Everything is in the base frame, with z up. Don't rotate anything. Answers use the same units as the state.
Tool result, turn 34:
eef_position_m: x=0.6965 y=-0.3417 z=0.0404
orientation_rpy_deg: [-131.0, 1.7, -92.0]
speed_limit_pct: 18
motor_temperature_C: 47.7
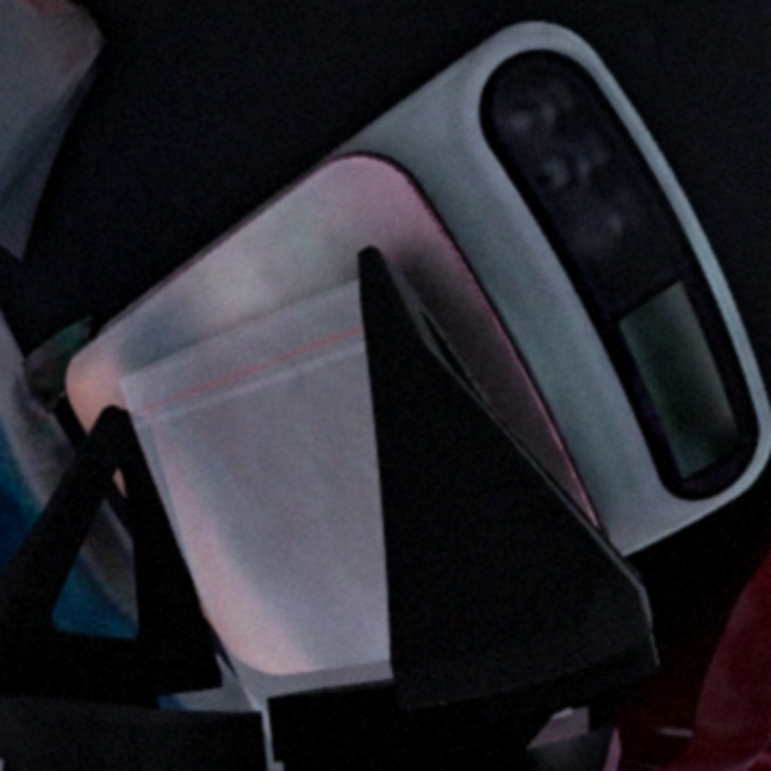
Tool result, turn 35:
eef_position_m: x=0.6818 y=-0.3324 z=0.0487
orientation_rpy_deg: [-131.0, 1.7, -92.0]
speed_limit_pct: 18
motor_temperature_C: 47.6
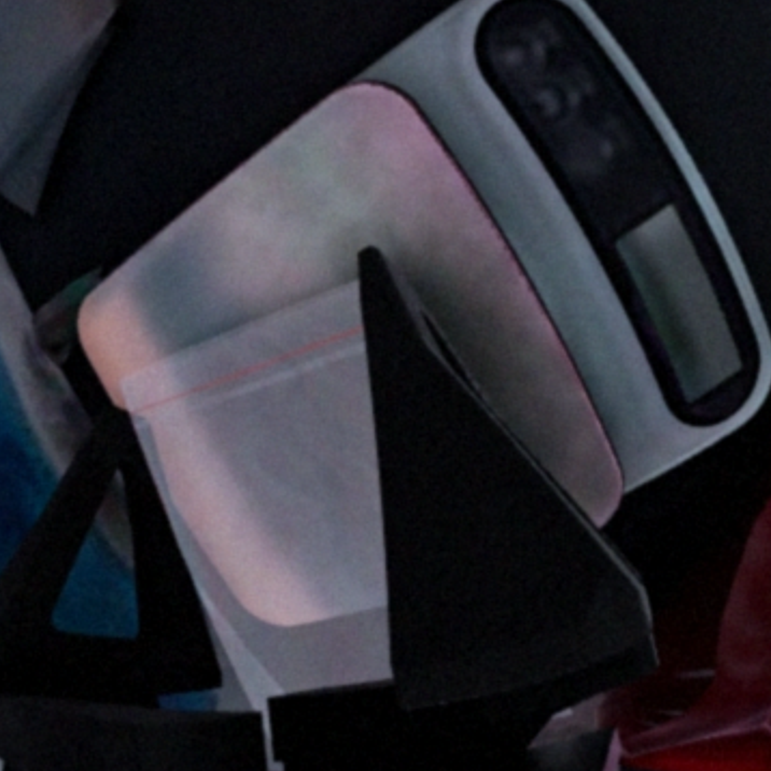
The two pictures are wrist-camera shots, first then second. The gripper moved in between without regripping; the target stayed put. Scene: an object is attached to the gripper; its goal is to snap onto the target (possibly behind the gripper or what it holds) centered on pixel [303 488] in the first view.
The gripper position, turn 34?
x=0.6965 y=-0.3417 z=0.0404

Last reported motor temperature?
47.6 C

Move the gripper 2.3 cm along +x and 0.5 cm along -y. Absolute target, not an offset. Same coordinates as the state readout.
x=0.7048 y=-0.3374 z=0.0487
